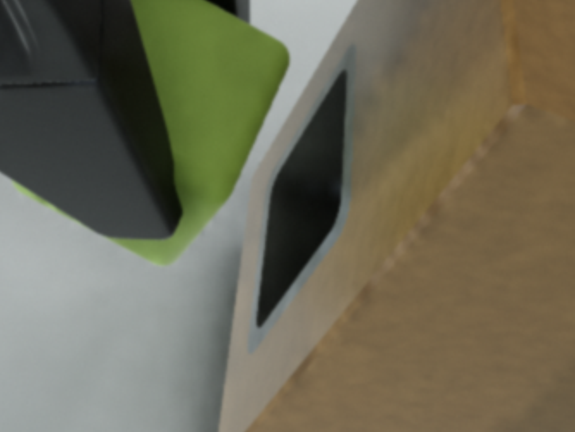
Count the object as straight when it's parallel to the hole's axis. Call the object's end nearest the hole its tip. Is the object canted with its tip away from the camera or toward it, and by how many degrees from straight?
Tip toward the camera, 4°
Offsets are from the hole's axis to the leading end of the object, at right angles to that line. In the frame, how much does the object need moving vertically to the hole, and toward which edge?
1.4 mm, toward the bottom edge
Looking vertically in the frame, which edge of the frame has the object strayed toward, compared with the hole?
The top edge
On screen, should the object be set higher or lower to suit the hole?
lower
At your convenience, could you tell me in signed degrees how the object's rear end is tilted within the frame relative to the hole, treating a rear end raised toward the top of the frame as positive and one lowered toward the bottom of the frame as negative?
+10°
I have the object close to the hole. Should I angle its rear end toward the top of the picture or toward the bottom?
Bottom
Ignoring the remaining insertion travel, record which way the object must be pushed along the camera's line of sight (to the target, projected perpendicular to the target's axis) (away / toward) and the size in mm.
Toward, 1.5 mm
